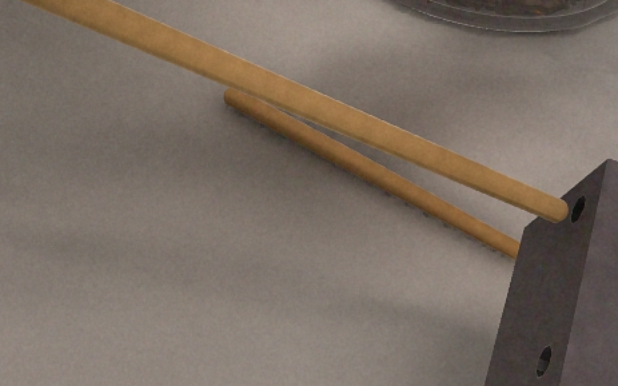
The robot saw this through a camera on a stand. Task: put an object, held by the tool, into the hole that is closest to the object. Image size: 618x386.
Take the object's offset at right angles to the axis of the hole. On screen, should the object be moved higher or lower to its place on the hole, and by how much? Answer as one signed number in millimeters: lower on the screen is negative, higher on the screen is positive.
+2 mm
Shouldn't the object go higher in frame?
Yes
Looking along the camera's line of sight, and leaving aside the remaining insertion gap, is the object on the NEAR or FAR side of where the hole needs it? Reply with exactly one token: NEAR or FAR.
NEAR
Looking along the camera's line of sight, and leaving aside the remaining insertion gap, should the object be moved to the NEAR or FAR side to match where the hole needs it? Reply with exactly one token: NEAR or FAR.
FAR
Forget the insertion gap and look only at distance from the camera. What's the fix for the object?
Move it away from the camera.
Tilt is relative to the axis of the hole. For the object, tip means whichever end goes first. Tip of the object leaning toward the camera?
No
